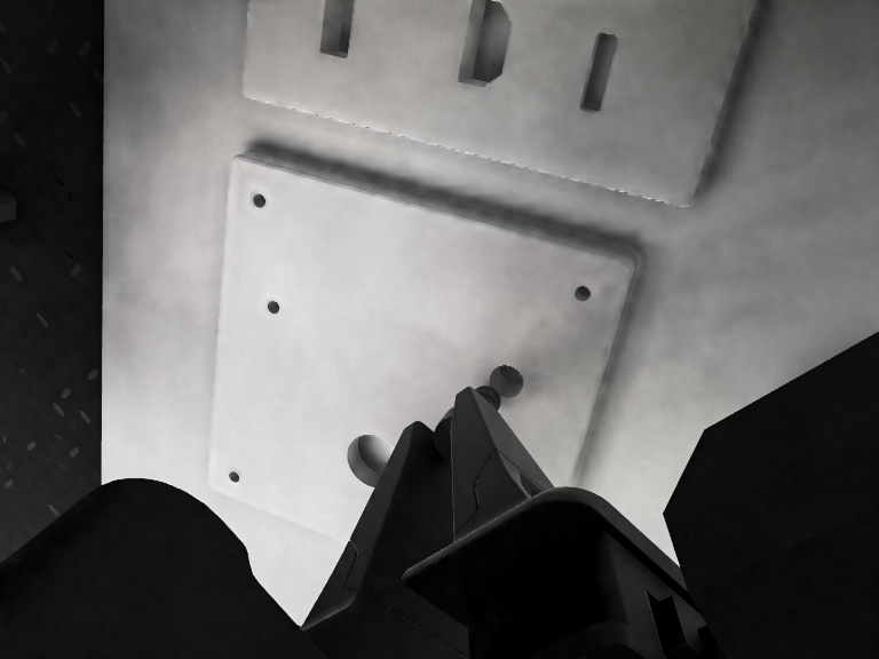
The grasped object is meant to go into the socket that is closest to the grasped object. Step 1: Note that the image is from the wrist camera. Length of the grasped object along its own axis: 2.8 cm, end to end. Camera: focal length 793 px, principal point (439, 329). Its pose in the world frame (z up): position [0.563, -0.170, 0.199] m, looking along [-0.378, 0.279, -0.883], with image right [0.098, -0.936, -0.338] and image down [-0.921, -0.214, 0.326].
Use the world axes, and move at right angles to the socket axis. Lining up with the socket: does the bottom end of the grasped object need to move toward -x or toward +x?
+x
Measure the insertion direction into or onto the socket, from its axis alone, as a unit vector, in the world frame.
[0.00, 0.00, -1.00]
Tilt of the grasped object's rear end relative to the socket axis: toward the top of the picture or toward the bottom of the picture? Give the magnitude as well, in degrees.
Up, 5 degrees
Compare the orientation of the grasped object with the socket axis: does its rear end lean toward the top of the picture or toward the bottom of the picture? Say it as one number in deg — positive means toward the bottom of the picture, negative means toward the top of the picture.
-5
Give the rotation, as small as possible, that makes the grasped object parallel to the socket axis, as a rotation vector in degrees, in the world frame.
[-4, -5, 0]
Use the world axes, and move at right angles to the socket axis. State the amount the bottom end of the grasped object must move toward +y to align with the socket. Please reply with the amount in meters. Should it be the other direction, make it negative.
-0.0042
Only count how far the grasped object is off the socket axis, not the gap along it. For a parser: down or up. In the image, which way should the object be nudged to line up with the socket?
up
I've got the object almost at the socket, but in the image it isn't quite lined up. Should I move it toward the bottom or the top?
top
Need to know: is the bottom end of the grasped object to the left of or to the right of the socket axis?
Left
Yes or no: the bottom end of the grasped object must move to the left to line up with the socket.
No
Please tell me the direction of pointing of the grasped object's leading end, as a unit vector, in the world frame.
[-0.09, 0.06, -0.99]
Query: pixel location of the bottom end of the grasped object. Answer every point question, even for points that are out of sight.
(486, 399)
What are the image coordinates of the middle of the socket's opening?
(506, 381)
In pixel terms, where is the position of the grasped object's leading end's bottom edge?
(485, 414)
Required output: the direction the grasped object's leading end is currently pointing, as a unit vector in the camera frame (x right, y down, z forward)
[0.27, -0.26, 0.93]
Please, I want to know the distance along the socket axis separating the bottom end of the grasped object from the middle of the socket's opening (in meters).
0.0022 m
